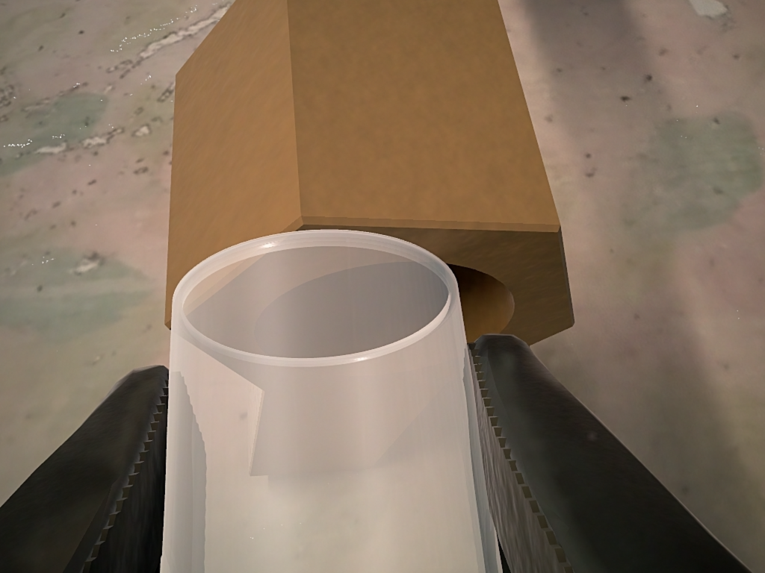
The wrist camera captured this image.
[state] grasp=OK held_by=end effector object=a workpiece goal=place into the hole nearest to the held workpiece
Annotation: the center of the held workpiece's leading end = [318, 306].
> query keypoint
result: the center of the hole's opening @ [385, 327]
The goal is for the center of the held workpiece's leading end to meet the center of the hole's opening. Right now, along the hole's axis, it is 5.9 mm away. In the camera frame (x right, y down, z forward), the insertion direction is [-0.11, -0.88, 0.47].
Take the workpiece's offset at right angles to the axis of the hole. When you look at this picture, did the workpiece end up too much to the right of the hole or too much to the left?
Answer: left
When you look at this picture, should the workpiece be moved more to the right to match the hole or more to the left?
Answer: right
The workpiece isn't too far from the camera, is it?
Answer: No, it isn't.
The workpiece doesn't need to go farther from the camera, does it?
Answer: Yes, it does.
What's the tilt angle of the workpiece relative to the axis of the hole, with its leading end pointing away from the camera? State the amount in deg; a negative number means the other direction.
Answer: 0
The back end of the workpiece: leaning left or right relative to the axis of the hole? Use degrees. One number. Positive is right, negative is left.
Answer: -1
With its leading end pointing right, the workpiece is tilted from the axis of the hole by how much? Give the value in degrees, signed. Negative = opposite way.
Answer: +1
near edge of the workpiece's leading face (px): [302, 229]
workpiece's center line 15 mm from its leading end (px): [327, 470]
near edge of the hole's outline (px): [384, 263]
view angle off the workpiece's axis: 63°
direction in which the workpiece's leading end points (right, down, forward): [-0.09, -0.87, 0.48]
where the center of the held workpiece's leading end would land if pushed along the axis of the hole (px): [314, 251]
